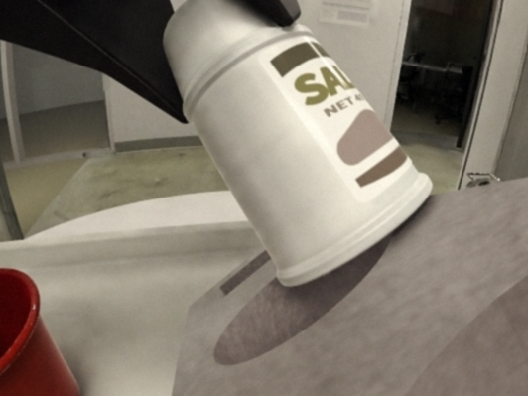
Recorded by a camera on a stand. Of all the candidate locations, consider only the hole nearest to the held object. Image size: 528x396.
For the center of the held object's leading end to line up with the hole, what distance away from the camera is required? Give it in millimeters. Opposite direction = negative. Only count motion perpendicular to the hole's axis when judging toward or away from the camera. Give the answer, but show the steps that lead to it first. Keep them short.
Leading end at (355, 230), hole at (297, 286)
Gap along the axis ≈ 0.8 mm
Pushed straight in, it lands at (356, 233)
Its miss has a component of 8.4 px away from the camera
Scale that way ≈ 0.98 px/mm
Offset = 8.4 / 0.98 = 8.6 mm
Answer: -8.6
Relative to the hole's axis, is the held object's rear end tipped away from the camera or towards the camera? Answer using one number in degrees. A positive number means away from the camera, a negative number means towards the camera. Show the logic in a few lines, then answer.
Leading end at (355, 230)
50 mm back along its center line: (244, 70)
If it were straight, that would be at (242, 70)
The difference has a component of 1.0 px away from the camera
At about 1.28 px/mm, that's 1.0 / 1.28 = 0.8 mm
Its rear end leans asin(0.8 / 50) = 1° that way, so its leading end points towards the camera
Answer: 1
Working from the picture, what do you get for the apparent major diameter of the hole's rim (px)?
221 px
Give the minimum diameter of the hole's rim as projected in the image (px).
59 px
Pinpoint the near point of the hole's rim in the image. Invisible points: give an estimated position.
(306, 327)
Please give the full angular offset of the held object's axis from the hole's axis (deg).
1°
